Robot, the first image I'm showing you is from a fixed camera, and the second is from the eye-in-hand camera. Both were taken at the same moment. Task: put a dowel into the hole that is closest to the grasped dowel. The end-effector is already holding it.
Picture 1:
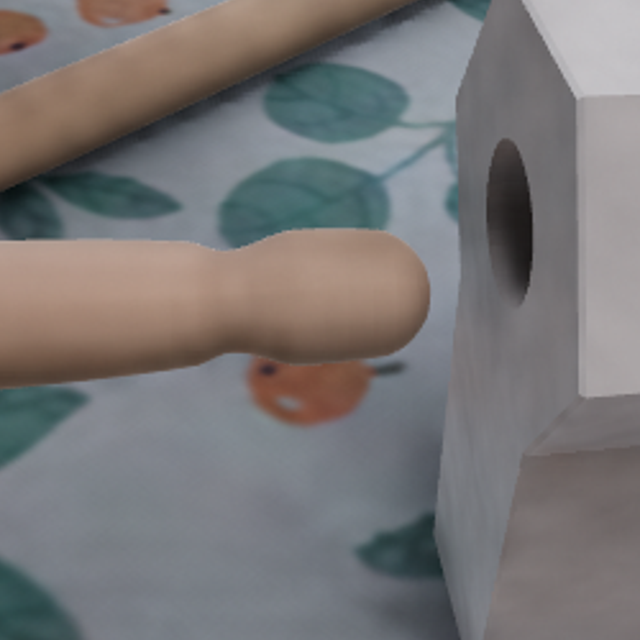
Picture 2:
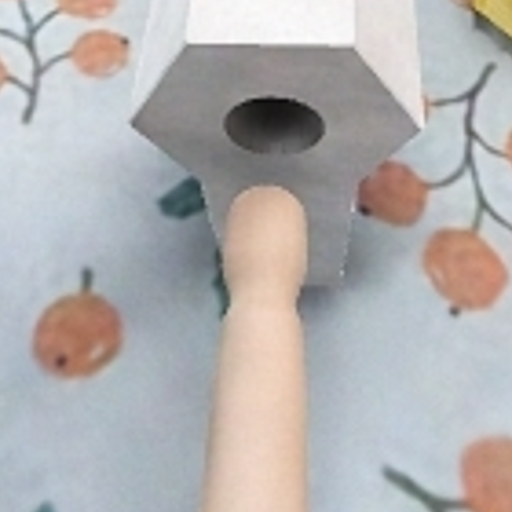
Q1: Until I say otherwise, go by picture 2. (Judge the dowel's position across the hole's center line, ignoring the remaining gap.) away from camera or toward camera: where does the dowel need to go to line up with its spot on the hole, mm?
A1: toward camera, 9.8 mm
